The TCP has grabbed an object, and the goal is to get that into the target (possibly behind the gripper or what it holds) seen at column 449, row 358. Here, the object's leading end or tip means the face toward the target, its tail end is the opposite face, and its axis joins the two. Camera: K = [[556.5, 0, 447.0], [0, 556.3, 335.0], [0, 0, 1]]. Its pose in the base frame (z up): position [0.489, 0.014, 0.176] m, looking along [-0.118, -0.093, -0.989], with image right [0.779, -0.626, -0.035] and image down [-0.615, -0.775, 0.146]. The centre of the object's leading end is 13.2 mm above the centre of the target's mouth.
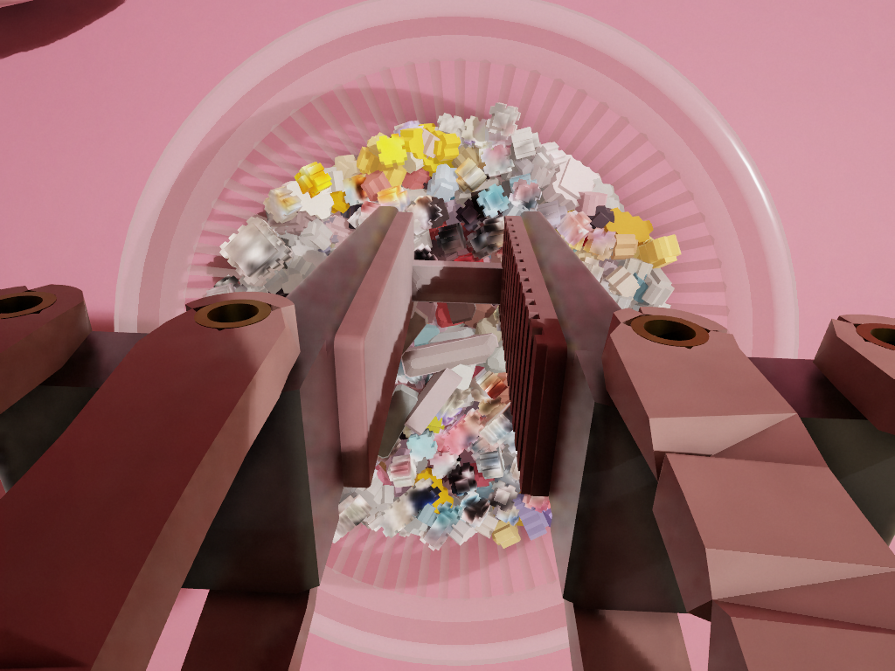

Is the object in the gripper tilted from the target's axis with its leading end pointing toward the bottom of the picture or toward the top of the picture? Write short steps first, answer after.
Leading end at (456, 279)
10 mm back along its center line: (455, 290)
If it were straight, that would be at (455, 281)
The difference has a component of 9.2 px toward the bottom of the picture
At about 5.38 px/mm, that's 9.2 / 5.38 = 1.7 mm
Its tail end leans asin(1.7 / 10) = 10° that way, so its leading end points toward the top of the picture
=> up
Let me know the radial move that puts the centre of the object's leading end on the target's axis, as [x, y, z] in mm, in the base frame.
[-13.3, -13.5, 0.0]
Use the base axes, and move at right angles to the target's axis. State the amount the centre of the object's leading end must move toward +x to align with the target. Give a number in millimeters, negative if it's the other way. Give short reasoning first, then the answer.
Move to the right ≈ -1.9 mm, along [0.78, -0.63, 0.00]
Move toward the bottom of the picture ≈ 18.9 mm, along [-0.63, -0.78, 0.00]
x: -1.9 × 0.78 + 18.9 × -0.63 = -13.4 mm
=> -13.4
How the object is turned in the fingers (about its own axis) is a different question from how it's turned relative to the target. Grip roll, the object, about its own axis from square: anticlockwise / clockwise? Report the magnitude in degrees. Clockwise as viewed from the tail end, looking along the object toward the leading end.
0 degrees
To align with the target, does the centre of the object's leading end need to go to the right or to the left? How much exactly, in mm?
left, 1.9 mm
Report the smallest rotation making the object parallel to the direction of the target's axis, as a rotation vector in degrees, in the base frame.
[-8, 6, 0]
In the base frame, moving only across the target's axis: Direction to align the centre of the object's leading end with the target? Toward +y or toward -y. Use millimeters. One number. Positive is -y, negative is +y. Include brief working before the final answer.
Move to the right ≈ -1.9 mm, along [0.78, -0.63, 0.00]
Move toward the bottom of the picture ≈ 18.9 mm, along [-0.63, -0.78, 0.00]
y: -1.9 × -0.63 + 18.9 × -0.78 = -13.5 mm
=> 13.5
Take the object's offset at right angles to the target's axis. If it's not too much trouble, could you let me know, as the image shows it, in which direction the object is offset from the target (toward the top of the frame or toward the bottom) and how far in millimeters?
Toward the top of the frame, 18.9 mm
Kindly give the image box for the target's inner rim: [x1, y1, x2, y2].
[131, 11, 777, 649]
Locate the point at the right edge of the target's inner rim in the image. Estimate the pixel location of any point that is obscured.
(779, 360)
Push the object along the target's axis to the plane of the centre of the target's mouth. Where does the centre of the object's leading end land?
(457, 276)
